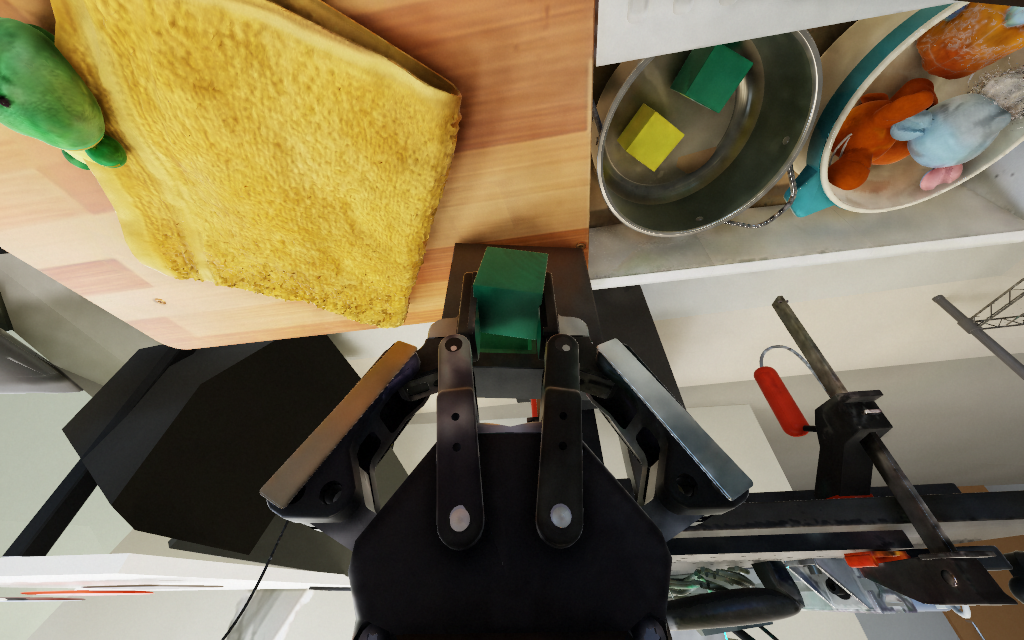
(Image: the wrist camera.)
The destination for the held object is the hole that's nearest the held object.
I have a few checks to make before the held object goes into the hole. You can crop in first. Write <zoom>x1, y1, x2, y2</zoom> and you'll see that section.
<zoom>420, 250, 600, 430</zoom>
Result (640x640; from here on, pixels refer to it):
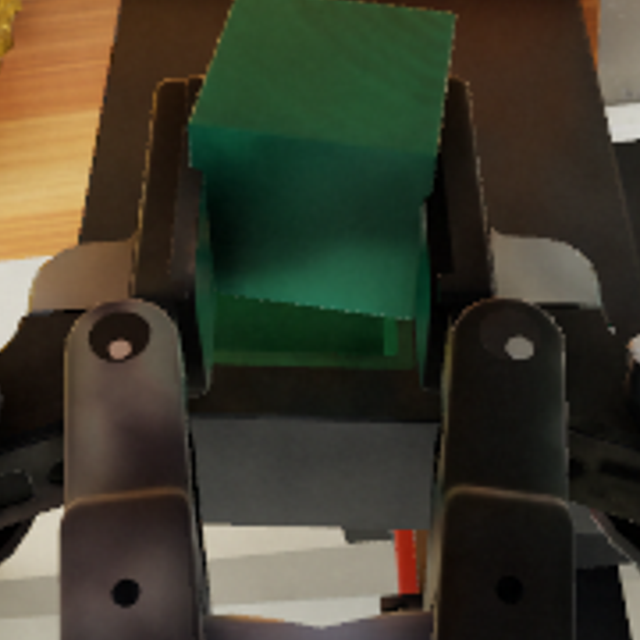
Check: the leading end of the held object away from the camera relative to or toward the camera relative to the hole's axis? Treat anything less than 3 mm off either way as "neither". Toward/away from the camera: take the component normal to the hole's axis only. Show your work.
Leading end at (321, 230), hole at (292, 268)
Gap along the axis ≈ 16.0 mm
Pushed straight in, it lands at (316, 299)
Its miss has a component of 29.4 px toward the camera
Scale that way ≈ 5.14 px/mm
Offset = 29.4 / 5.14 = 5.7 mm
So: Toward
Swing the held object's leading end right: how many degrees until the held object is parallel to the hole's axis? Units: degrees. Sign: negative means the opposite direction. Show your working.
Leading end at (321, 230)
20 mm back along its center line: (327, 121)
If it were straight, that would be at (329, 128)
The difference has a component of 3.0 px left
At about 7.79 px/mm, that's 3.0 / 7.79 = 0.4 mm
Its tail end leans asin(0.4 / 20) = 1° that way, so its leading end points right
So: -1
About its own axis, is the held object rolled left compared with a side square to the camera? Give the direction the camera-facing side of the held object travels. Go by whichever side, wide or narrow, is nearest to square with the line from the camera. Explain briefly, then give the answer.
Across its leading end, its midline runs from (220, 216) to (424, 244)
Square to the camera, that would run from (218, 225) to (425, 235)
So it's rolled about 7° left
So: Yes
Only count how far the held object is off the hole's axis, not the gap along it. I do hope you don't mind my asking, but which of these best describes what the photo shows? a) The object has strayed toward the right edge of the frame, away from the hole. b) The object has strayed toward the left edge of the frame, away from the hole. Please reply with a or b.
a
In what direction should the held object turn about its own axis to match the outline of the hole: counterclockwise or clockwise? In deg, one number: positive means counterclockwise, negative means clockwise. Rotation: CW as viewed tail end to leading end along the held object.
9
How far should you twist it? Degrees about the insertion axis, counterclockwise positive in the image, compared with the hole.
+9
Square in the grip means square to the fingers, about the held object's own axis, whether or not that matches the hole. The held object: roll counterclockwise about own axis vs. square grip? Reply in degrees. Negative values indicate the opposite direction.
-10
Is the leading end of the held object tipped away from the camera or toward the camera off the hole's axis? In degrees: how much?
Toward, 4 degrees
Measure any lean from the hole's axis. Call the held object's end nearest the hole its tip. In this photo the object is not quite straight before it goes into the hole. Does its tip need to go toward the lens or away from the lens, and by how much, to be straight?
Away from the lens, 4°
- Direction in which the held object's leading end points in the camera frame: [-0.04, 0.69, 0.72]
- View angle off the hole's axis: 39 degrees
